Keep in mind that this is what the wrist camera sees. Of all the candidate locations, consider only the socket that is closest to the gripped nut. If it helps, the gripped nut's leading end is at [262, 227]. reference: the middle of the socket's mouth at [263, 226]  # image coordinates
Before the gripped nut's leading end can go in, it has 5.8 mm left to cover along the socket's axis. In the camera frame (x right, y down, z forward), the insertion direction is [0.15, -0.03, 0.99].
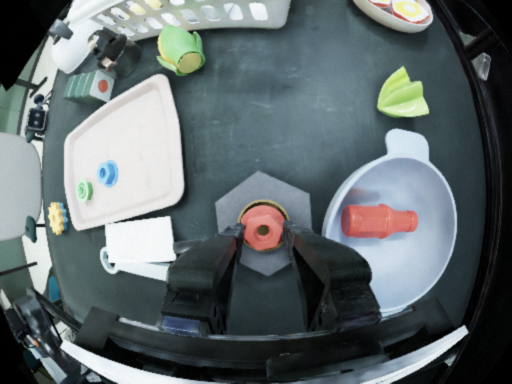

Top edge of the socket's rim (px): [263, 201]
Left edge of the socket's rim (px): [239, 225]
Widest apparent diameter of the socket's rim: 49 px
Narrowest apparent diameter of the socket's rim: 47 px
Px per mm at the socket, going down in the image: 1.3
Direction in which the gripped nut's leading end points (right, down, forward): [0.01, -0.16, 0.99]
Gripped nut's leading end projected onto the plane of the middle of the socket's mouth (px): [263, 225]
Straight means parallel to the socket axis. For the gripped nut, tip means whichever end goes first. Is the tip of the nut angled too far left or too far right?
Too far left
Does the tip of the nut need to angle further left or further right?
Further right
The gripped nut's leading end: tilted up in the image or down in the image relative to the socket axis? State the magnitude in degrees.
8° up
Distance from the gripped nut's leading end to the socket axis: 0.3 mm
